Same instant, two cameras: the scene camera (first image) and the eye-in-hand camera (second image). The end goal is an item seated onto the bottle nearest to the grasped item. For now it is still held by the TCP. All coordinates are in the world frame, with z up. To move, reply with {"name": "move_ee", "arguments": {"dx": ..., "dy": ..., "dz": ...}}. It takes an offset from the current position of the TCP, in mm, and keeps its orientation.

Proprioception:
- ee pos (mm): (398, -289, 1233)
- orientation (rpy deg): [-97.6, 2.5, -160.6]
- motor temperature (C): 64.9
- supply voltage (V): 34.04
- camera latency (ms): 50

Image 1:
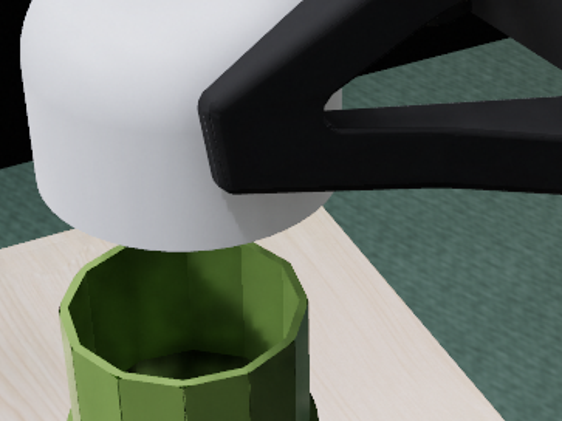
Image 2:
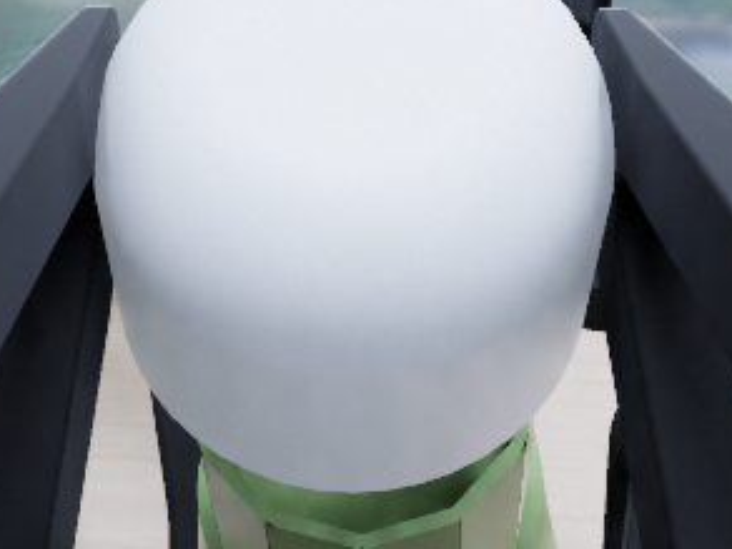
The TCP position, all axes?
(398, -289, 1233)
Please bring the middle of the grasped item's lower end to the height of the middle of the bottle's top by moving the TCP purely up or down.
{"name": "move_ee", "arguments": {"dx": 0, "dy": 0, "dz": -24}}
